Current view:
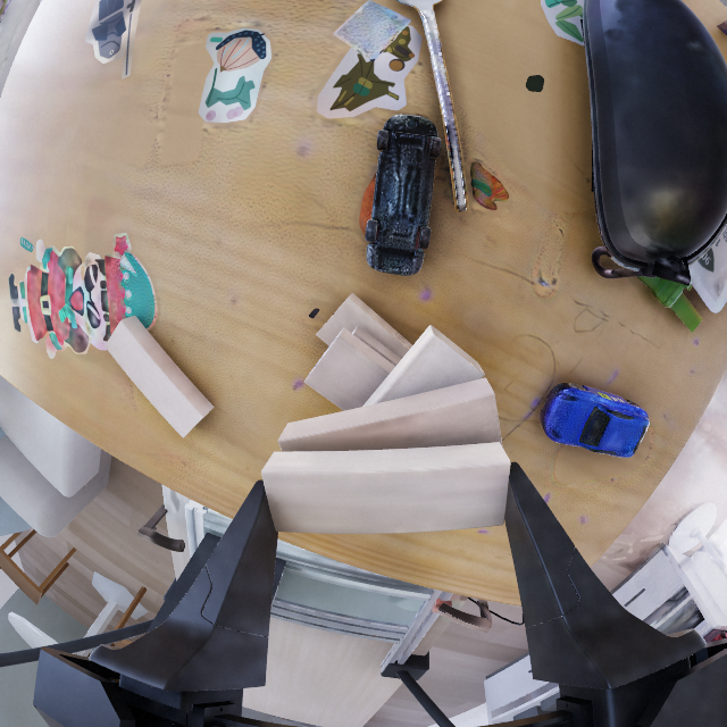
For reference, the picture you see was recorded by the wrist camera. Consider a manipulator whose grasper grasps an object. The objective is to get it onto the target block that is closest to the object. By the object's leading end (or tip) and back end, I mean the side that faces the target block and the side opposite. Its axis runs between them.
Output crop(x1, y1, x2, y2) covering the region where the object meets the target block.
crop(220, 200, 630, 610)
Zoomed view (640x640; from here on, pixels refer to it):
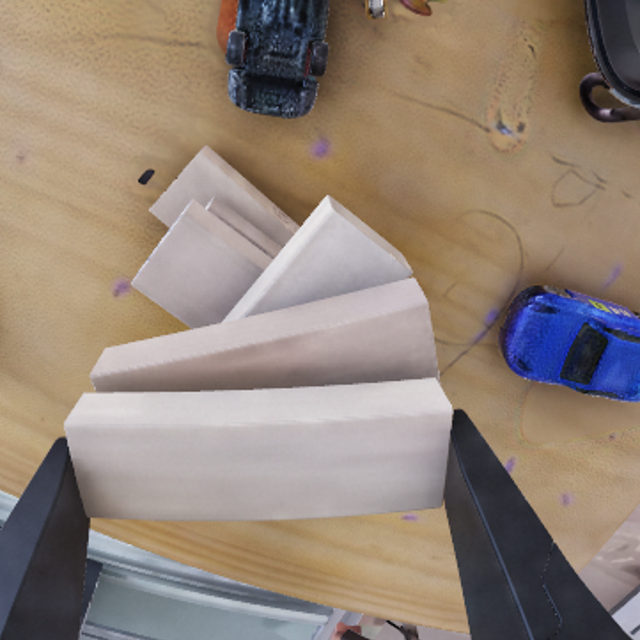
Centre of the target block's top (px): (265, 391)
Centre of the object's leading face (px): (260, 437)
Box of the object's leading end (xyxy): [84, 376, 435, 482]
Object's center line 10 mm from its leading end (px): (259, 463)
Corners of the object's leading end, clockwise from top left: (84, 391), (435, 376), (427, 471), (102, 482)
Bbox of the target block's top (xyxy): [86, 298, 443, 461]
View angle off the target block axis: 32 deg
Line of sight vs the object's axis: 32 deg
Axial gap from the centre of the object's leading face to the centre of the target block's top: 5.1 mm
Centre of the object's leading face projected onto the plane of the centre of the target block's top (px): (261, 424)
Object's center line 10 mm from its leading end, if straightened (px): (258, 466)
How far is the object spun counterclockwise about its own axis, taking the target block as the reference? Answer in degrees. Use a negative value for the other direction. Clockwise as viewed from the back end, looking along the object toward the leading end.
-11
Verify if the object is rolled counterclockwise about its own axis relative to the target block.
No
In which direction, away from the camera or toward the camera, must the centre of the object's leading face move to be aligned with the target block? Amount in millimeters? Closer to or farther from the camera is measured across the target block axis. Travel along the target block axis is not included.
Toward, 8.9 mm
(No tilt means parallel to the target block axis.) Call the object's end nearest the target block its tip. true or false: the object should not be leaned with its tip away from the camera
true
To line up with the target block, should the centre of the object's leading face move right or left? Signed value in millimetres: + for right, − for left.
0.3
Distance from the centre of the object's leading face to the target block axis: 8.9 mm
